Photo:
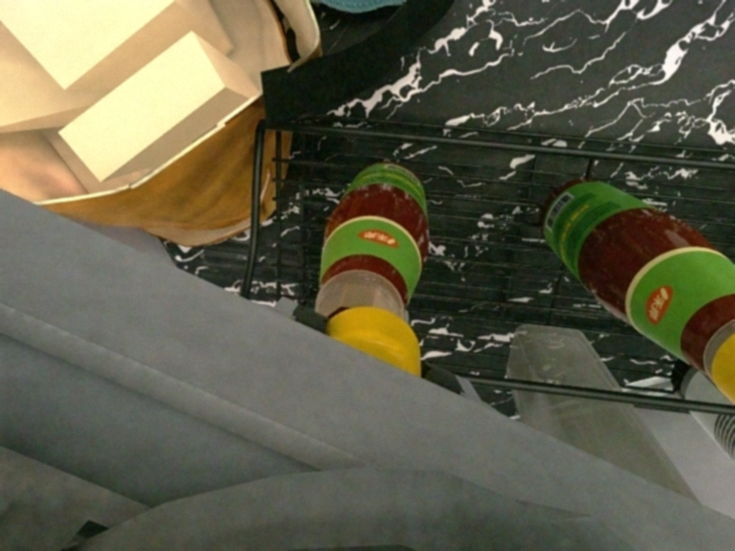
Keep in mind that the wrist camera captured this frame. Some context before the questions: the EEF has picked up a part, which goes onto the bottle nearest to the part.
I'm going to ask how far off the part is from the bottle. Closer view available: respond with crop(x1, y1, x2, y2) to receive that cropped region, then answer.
crop(290, 230, 480, 420)
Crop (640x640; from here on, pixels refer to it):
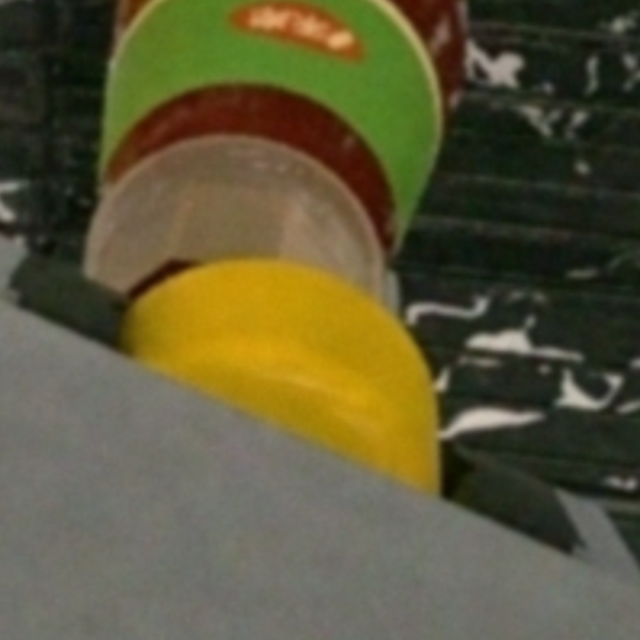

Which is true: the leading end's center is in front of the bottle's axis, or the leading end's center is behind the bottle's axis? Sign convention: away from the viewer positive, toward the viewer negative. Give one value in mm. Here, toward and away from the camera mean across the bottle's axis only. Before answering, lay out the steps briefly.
Leading end at (262, 414), bottle at (210, 368)
Gap along the axis ≈ 2.7 mm
Pushed straight on, it lands at (265, 398)
Its miss has a component of 18.3 px away from the viewer
Scale that way ≈ 9.5 px/mm
Offset = 18.3 / 9.5 = 1.9 mm
Answer: 1.9

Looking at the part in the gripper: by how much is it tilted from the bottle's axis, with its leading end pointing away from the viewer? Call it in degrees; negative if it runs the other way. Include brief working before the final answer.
If it were straight, the part would be seen about 33° from end-on
It's seen about 32° from end-on
Its tail end leans 33 - 32 = 1° toward the viewer, so its leading end points away from the viewer
Answer: 1

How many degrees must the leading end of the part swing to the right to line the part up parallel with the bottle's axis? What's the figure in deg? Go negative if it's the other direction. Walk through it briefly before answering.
Leading end at (262, 414)
10 mm back along its center line: (250, 478)
If it were straight, that would be at (251, 479)
The difference has a component of 0.5 px to the left
At about 12.06 px/mm, that's 0.5 / 12.06 = 0.0 mm
Its tail end leans asin(0.0 / 10) = 0° that way
Answer: 0

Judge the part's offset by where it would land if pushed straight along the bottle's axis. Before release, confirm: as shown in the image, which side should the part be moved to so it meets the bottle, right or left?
Left

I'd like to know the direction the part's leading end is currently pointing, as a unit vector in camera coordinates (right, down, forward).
[0.10, -0.37, 0.93]
